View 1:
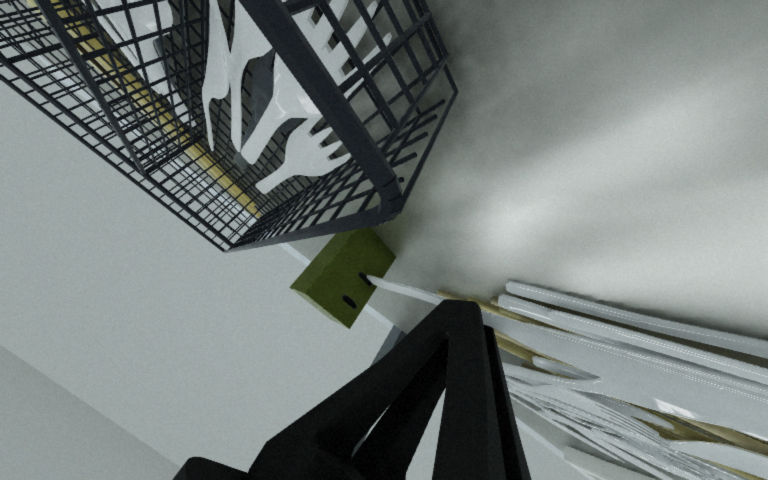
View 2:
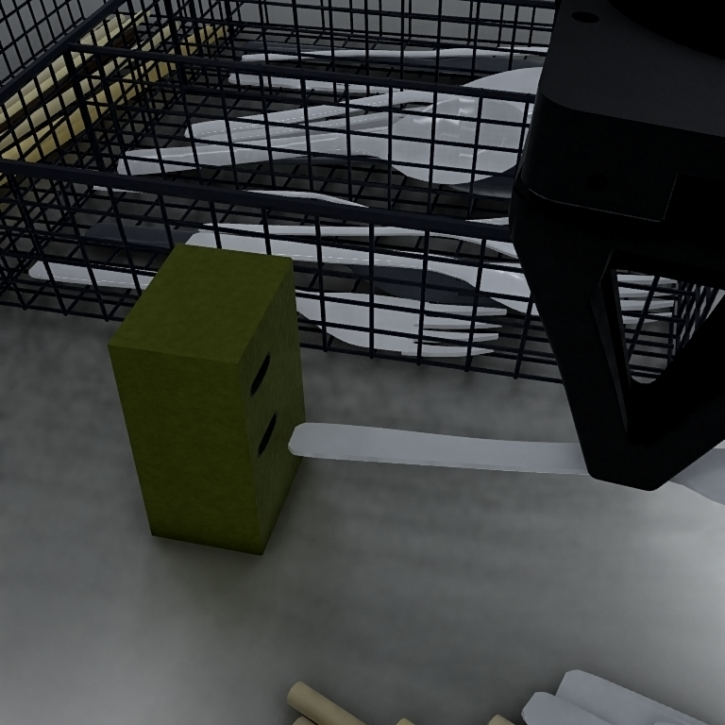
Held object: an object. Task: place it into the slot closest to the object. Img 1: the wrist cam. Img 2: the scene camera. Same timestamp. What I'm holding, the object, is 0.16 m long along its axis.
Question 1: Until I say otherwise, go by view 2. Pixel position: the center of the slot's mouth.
(267, 435)
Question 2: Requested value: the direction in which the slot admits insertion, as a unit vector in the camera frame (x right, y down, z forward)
[-0.97, -0.14, 0.20]
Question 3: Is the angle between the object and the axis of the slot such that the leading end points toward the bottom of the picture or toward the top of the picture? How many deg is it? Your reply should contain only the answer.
Down, 4 degrees
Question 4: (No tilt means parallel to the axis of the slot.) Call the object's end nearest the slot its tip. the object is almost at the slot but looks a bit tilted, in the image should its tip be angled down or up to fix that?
its tip should be angled up.
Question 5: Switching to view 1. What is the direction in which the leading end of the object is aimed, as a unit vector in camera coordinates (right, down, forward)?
[-0.56, -0.04, 0.83]
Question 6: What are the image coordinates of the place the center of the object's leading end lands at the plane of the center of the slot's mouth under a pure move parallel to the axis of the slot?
(365, 278)
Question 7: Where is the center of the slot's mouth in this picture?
(365, 278)
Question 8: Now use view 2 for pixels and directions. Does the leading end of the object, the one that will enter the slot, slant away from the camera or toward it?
away
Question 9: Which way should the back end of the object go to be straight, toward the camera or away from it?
Away from the camera, by 5°.
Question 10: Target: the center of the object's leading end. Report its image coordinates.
(292, 437)
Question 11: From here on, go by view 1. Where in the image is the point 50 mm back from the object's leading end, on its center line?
(422, 298)
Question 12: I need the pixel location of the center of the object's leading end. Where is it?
(370, 279)
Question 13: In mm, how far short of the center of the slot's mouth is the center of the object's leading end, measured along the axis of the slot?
6.0 mm
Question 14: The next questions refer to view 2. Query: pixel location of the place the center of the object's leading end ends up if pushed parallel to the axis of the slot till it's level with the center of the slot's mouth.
(267, 433)
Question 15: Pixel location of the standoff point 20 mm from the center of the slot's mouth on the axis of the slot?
(349, 448)
